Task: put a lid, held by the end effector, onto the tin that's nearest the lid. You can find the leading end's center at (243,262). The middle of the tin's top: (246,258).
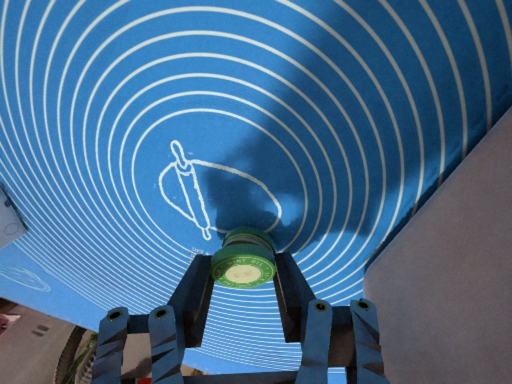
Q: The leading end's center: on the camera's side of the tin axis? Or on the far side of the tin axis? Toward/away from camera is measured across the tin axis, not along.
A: Camera's side
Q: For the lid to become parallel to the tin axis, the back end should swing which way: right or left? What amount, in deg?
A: 15° left
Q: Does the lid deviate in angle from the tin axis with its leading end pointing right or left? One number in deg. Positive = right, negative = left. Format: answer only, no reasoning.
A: -15
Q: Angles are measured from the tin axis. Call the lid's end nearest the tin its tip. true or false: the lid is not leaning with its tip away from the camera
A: true
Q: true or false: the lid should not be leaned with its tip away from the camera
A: false
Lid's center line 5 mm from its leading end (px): (243,269)
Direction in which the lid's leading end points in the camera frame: [-0.04, -0.66, 0.75]
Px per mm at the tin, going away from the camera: 0.9
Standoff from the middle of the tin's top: 11.0 mm
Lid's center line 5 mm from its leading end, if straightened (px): (241,268)
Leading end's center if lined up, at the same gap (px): (243,270)
